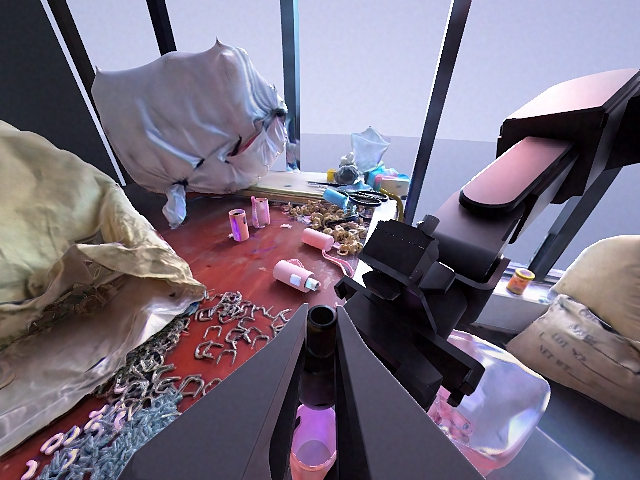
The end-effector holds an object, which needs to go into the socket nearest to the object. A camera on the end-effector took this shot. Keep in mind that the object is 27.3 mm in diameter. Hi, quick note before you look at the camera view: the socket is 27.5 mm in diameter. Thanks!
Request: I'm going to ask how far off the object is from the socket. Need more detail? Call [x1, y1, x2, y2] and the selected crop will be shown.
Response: [220, 240, 460, 480]
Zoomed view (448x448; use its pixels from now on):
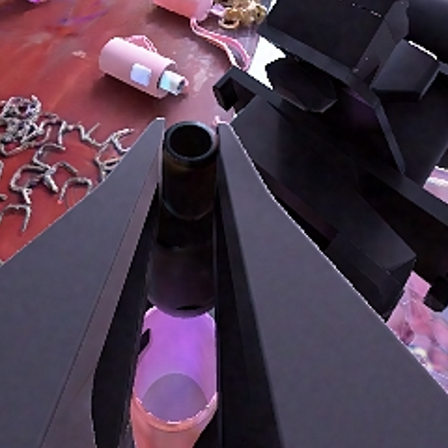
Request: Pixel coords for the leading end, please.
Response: (184, 267)
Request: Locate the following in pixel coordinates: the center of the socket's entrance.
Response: (175, 357)
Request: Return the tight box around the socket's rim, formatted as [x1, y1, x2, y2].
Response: [130, 305, 221, 420]
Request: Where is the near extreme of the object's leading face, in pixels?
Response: (183, 320)
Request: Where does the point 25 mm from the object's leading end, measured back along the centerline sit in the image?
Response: (187, 214)
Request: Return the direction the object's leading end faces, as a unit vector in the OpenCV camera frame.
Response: [-0.03, 0.88, 0.47]
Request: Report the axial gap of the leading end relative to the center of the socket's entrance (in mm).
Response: 24.9
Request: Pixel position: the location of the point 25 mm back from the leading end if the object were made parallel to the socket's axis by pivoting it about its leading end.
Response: (186, 218)
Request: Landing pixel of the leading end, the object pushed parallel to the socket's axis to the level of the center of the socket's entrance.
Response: (183, 307)
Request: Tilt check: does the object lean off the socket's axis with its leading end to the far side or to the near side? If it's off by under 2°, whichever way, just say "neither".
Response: Near side
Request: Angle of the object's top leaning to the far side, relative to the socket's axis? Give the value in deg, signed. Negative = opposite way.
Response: 2.6
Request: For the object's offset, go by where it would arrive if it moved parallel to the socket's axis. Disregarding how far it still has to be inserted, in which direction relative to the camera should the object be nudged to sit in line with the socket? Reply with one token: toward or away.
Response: toward
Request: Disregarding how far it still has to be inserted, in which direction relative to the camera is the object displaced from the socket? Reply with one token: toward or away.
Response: away
